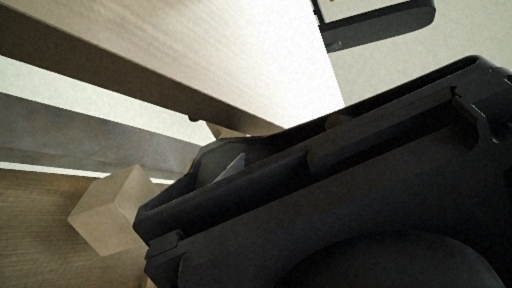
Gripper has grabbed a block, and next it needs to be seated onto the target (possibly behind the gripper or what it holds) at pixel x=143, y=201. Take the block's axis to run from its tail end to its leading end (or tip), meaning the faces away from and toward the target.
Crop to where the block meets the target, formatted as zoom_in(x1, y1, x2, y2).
zoom_in(80, 70, 260, 250)
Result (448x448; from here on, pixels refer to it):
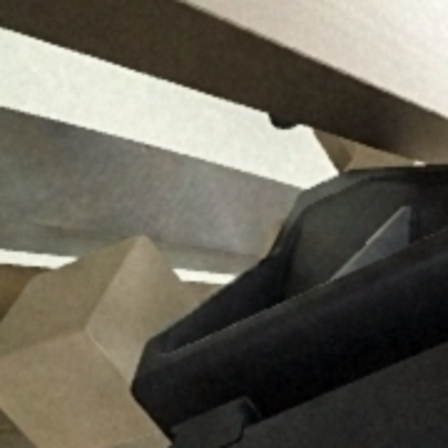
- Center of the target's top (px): (159, 328)
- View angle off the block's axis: 64°

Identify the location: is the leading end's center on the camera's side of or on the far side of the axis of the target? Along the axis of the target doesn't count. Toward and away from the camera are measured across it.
Far side

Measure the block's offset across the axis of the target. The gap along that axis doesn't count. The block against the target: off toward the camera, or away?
away

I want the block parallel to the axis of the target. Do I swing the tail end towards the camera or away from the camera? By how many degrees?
0°
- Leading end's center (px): (329, 232)
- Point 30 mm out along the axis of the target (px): (287, 282)
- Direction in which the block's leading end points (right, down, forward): [-0.88, 0.32, 0.34]
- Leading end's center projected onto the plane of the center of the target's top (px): (194, 282)
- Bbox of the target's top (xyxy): [84, 227, 221, 435]

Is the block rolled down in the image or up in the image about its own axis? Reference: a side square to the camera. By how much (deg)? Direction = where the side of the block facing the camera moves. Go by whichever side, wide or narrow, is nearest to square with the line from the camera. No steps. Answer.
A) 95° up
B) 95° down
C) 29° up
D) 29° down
D
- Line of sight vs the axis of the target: 54°
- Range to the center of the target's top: 21.9 cm
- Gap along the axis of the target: 3.33 cm
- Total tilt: 1°
